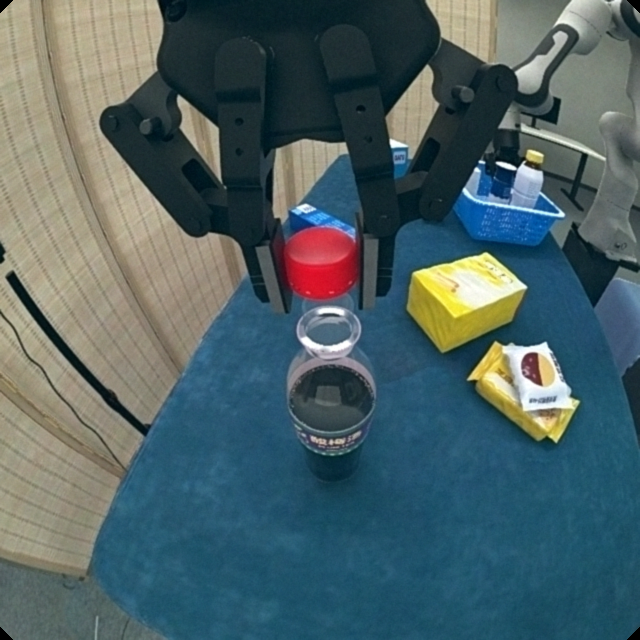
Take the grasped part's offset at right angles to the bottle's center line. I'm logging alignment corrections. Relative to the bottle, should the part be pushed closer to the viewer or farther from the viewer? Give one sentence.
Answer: It should be pushed closer to the viewer.
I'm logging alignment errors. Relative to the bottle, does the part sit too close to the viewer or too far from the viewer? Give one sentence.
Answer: It sits too far from the viewer.
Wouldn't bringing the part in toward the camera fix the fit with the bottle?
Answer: Yes
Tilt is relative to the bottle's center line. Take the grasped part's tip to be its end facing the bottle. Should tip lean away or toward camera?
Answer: toward
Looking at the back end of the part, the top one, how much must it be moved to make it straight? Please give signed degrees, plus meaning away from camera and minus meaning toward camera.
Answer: +4.2°
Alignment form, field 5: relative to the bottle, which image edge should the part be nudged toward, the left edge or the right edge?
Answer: Right edge
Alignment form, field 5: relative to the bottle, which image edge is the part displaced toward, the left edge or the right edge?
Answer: Left edge
